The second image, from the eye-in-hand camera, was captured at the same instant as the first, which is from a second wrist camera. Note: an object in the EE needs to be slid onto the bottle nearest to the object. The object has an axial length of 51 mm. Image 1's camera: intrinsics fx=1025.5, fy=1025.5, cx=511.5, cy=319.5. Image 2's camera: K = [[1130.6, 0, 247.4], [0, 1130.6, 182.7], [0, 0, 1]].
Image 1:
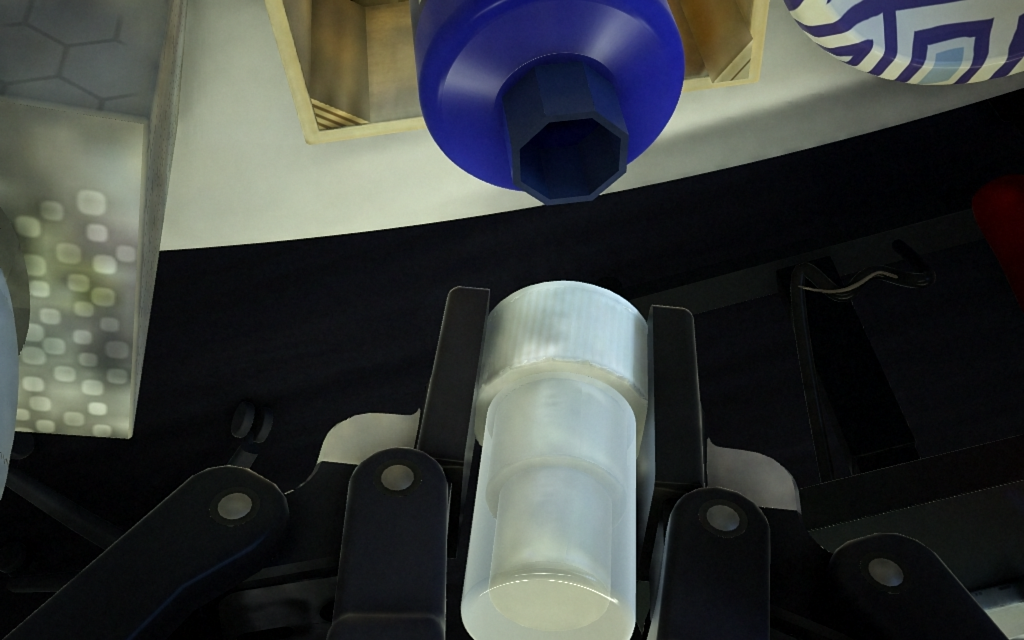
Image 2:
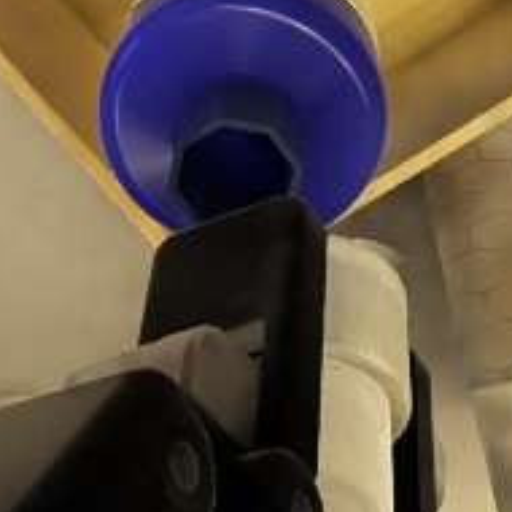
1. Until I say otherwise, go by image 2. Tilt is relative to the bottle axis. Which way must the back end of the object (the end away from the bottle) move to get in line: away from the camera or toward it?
Toward it
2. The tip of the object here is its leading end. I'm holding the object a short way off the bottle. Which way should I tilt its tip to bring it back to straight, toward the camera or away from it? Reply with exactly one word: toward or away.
away
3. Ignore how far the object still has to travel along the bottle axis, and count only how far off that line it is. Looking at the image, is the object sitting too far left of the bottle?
No
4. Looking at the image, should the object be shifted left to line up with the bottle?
Yes
